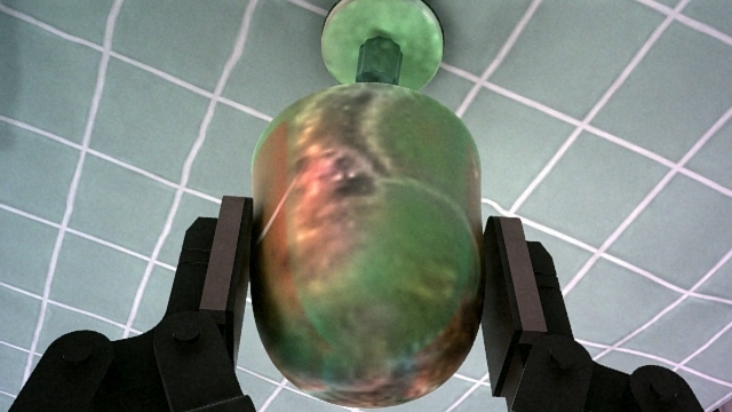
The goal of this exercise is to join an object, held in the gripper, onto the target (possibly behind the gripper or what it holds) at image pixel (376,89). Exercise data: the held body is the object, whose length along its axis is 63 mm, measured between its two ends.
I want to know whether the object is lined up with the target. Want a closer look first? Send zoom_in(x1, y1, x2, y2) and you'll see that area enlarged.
zoom_in(190, 30, 570, 410)
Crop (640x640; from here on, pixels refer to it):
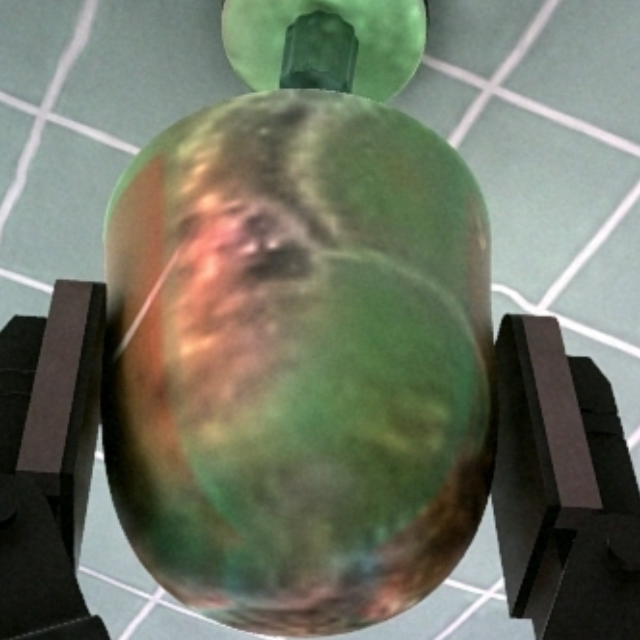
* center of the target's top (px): (314, 99)
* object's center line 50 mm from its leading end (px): (299, 497)
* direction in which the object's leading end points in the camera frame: [0.00, -0.68, 0.73]
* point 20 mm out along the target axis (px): (305, 166)
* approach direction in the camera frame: [0.09, -0.66, 0.75]
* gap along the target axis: 36.1 mm
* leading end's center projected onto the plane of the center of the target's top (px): (314, 116)

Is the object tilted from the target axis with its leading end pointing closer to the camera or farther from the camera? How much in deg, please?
closer, 1.1°

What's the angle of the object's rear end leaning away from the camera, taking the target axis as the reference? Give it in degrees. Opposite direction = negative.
+1.1

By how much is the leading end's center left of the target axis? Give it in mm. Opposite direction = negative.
-0.5

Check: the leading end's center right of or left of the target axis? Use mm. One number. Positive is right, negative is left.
+0.5

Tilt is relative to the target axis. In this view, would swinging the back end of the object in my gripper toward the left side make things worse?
No

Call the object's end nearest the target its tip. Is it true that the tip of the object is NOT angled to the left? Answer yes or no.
no

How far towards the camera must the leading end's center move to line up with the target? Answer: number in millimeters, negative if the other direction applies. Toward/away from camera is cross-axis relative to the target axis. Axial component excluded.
+3.4

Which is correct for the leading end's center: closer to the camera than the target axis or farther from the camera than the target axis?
farther
